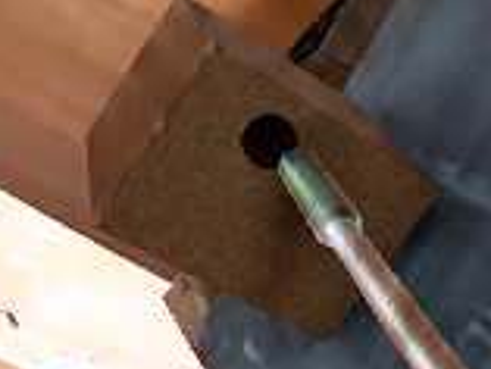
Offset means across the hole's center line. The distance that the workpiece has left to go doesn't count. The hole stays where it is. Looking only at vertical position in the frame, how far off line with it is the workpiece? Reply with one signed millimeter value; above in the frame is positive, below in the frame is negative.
-6.0 mm
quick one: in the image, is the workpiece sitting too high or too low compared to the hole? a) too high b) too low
b
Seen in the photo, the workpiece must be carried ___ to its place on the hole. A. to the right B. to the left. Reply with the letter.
B
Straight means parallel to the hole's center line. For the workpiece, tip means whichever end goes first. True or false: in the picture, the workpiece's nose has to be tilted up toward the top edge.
True
